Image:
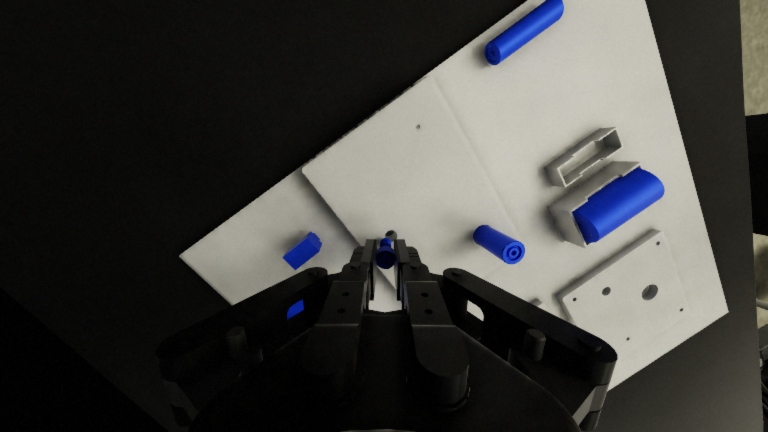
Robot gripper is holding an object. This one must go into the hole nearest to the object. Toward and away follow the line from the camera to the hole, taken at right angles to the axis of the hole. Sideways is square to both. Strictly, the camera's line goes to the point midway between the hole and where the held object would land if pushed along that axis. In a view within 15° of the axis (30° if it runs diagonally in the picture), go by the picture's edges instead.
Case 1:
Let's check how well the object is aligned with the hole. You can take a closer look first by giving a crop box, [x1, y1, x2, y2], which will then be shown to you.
[330, 200, 430, 300]
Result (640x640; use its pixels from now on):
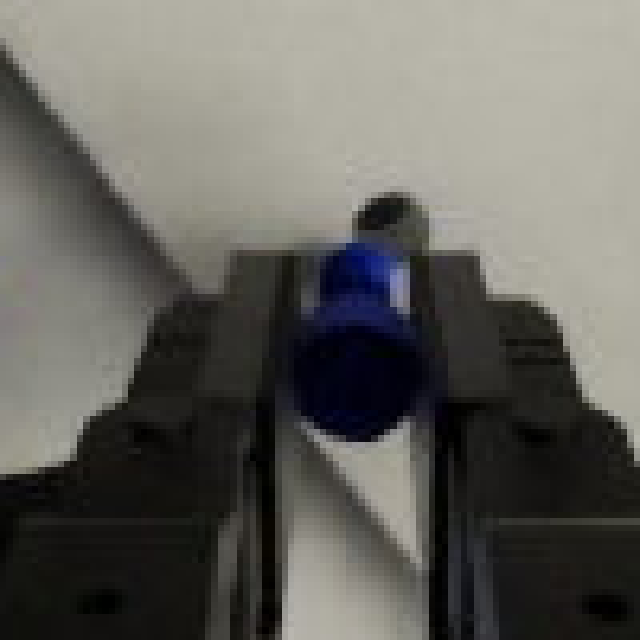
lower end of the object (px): (356, 275)
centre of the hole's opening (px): (391, 231)
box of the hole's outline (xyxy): [352, 194, 429, 268]
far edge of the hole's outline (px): (405, 265)
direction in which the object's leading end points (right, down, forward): [0.01, -0.27, 0.96]
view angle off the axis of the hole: 21°
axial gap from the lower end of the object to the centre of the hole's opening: 0.7 mm
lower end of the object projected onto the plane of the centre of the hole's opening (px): (355, 272)
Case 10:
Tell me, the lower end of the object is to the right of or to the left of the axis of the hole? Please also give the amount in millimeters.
5.7 mm left
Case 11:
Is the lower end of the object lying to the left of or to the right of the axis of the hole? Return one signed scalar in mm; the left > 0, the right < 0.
5.7
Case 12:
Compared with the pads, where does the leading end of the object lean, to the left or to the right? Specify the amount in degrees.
0°
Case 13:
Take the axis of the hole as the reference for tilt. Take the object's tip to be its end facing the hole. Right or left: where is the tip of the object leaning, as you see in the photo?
right
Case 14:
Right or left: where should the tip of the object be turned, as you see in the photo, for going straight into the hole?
left
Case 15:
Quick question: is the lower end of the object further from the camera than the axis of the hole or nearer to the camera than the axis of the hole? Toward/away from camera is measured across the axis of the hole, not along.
further
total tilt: 8°
